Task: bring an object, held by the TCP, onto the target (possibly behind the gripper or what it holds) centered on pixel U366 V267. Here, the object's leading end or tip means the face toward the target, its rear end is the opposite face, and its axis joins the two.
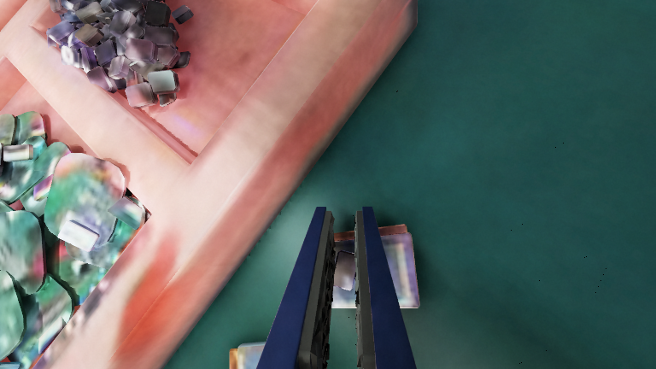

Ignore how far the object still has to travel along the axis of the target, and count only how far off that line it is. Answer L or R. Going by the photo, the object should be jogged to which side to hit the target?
R
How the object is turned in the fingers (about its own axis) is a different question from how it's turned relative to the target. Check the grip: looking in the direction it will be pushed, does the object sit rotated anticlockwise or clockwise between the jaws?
It sits rotated clockwise between the jaws.
